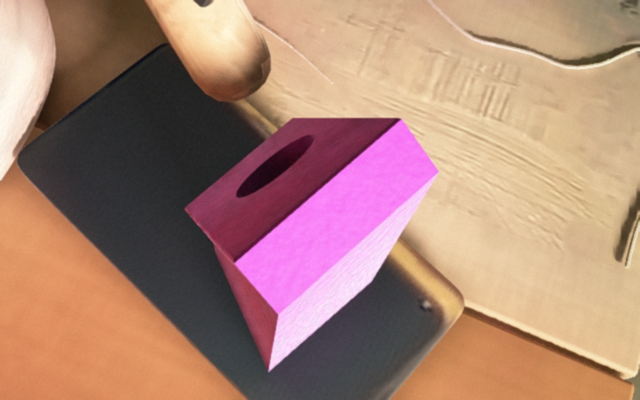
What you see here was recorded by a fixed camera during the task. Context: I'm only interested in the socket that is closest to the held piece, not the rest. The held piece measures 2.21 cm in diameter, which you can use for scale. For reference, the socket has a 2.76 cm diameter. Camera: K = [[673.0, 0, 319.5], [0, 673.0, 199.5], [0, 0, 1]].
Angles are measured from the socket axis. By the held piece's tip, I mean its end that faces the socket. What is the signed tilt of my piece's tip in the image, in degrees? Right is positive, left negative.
-6°

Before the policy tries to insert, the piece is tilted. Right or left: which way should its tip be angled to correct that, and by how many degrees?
Right, 6 degrees

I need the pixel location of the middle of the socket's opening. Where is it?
(274, 165)

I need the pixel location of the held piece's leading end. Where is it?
(249, 93)

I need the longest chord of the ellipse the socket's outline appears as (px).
99

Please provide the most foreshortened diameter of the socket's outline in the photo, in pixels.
21

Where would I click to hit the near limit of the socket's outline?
(280, 174)

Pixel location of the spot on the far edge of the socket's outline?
(269, 157)

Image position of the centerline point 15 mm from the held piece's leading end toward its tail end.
(220, 45)

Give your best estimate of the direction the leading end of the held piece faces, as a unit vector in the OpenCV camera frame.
[0.49, 0.81, 0.33]

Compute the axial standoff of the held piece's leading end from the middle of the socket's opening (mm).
20.0

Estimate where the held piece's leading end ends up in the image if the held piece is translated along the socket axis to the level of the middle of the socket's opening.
(293, 149)
